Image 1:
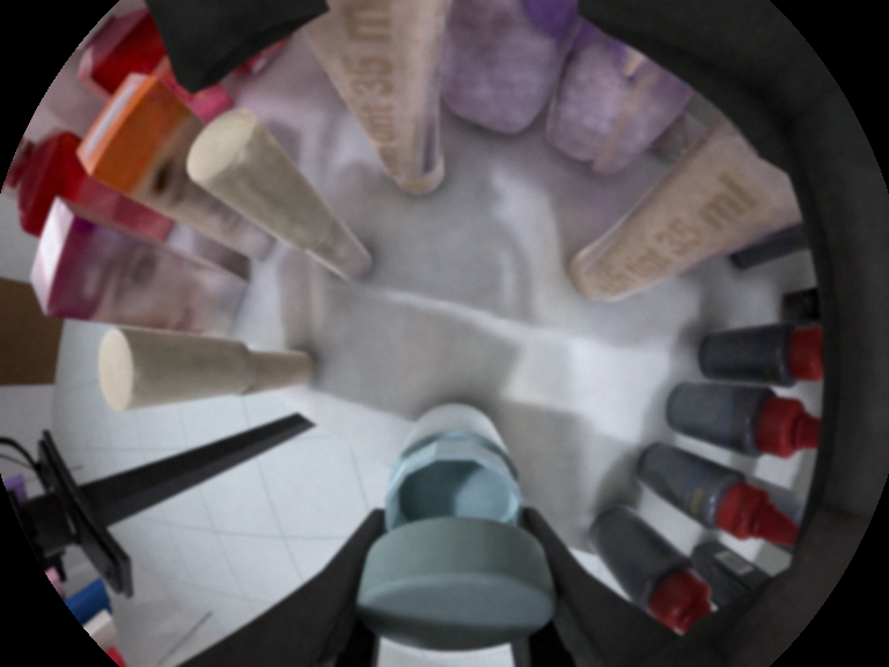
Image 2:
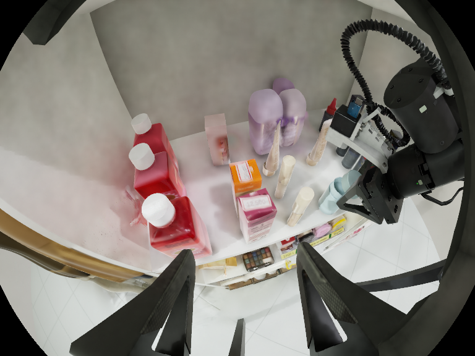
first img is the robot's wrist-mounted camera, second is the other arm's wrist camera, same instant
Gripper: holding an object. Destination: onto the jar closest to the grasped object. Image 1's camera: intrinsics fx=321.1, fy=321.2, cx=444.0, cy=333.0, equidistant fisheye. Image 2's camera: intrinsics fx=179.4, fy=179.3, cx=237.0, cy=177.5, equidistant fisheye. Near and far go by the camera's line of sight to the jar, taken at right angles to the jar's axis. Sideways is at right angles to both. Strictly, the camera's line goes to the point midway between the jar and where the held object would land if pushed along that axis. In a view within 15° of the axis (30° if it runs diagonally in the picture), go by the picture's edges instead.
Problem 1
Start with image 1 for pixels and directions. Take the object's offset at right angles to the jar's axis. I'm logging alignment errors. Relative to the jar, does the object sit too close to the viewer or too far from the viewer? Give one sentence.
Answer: It sits too far from the viewer.
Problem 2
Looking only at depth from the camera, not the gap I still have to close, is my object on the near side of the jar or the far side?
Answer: It's on the far side.
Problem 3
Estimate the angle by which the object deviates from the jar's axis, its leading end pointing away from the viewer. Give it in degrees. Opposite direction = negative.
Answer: -18
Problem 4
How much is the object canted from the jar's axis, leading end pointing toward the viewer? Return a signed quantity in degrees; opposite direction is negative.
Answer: +18
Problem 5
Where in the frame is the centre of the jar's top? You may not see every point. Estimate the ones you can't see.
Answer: (453, 517)
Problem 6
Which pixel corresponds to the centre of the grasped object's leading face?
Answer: (456, 568)
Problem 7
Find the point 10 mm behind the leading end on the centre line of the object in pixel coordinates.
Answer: (456, 603)
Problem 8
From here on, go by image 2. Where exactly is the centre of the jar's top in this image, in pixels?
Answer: (342, 186)
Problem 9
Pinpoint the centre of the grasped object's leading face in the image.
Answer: (350, 186)
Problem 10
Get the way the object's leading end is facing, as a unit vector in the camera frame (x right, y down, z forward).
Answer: [-0.20, 0.37, 0.91]
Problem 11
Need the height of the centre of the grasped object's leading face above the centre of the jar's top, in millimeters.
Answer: 10 mm
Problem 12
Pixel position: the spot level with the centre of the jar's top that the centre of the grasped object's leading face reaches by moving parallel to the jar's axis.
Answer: (347, 189)
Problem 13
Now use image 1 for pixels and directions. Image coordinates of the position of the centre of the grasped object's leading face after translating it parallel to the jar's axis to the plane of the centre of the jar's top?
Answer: (455, 547)
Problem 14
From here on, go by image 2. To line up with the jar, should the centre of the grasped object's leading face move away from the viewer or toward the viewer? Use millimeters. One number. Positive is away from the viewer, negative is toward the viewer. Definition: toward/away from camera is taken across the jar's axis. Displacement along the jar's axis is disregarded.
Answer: -2
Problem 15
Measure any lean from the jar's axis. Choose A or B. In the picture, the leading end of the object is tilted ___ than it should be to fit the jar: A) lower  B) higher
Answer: B
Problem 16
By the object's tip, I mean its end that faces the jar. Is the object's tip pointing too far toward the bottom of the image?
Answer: No
